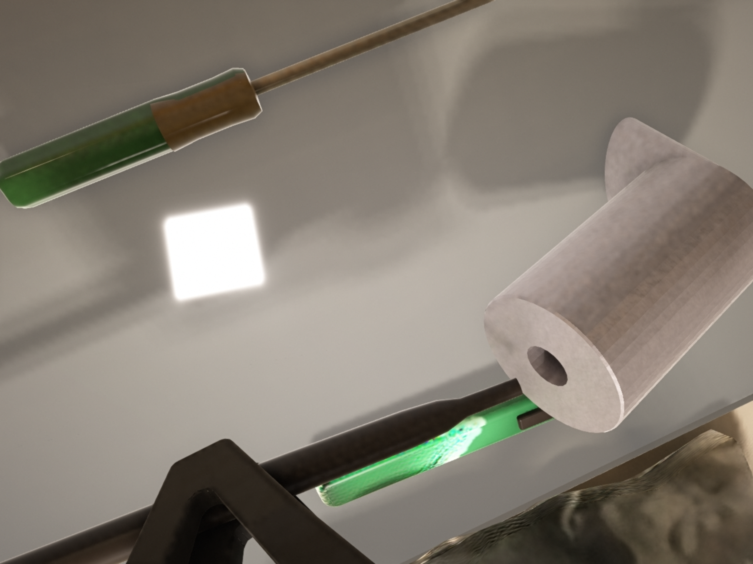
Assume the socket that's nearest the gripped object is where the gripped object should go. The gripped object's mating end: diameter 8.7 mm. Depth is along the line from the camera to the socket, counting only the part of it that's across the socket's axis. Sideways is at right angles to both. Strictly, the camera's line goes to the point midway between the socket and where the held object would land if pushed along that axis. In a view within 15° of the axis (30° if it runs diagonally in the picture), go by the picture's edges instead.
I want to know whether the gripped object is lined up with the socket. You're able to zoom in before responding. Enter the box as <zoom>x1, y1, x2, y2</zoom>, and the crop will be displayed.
<zoom>330, 270, 590, 530</zoom>
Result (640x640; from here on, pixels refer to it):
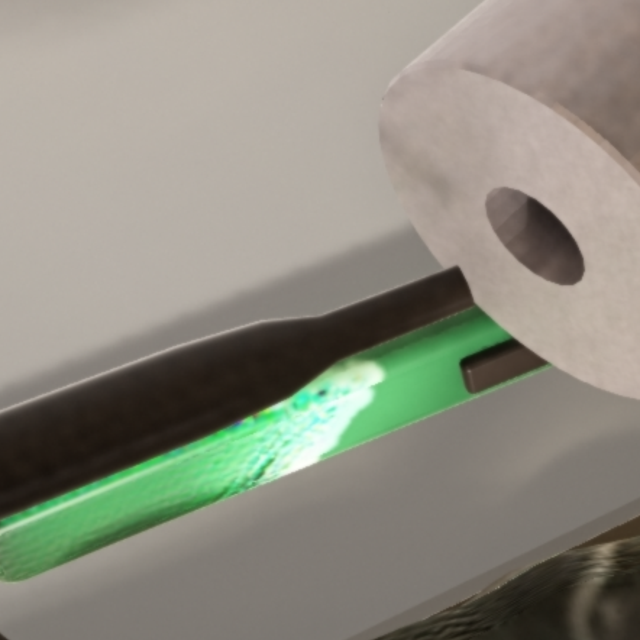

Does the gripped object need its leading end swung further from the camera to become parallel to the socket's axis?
yes

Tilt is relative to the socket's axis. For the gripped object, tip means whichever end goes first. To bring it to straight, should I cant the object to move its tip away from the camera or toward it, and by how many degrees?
Tip away from the camera, 17°

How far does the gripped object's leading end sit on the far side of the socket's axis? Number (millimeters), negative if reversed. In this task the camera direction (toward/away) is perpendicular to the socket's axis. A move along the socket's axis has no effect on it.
5.2

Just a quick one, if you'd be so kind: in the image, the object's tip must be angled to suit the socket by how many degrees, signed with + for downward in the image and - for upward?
-22°

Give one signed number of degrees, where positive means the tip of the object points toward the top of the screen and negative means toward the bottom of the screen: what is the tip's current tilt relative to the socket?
-22
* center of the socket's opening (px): (533, 236)
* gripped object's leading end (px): (465, 285)
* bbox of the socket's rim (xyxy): [485, 186, 584, 285]
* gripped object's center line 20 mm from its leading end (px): (255, 366)
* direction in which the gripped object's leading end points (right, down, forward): [0.93, -0.36, -0.01]
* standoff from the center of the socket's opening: 5.5 mm
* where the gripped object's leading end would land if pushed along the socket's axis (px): (505, 247)
